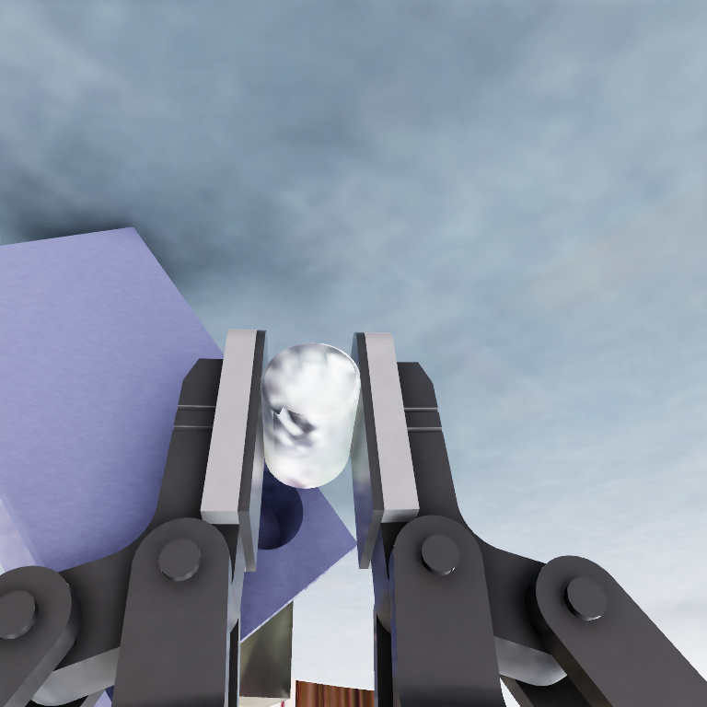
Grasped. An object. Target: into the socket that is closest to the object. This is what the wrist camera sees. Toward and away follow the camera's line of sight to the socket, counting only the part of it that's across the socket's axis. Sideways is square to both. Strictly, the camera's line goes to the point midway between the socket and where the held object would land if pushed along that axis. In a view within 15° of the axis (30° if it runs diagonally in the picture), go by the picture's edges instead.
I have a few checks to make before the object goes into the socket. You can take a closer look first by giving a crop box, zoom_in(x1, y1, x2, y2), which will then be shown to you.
zoom_in(170, 310, 480, 620)
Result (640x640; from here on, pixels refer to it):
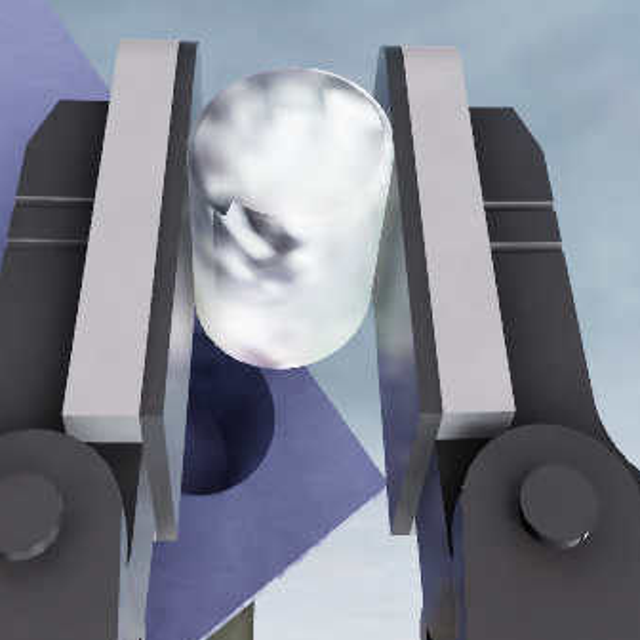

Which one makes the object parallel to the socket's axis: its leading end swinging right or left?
left

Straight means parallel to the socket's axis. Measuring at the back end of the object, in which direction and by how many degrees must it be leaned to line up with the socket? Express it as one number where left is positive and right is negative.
-18.9°

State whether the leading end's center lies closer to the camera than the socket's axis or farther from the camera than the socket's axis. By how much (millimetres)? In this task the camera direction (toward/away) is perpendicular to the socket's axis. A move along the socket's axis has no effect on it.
2.3 mm farther

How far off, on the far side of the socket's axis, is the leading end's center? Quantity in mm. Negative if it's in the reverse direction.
2.3

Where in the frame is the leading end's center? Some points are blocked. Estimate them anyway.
(283, 290)

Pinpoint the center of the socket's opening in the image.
(195, 410)

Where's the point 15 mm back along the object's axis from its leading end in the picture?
(289, 198)

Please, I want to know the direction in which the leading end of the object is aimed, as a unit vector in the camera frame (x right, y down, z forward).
[-0.10, 0.65, 0.75]

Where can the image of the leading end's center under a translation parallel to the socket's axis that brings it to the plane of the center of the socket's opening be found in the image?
(197, 384)
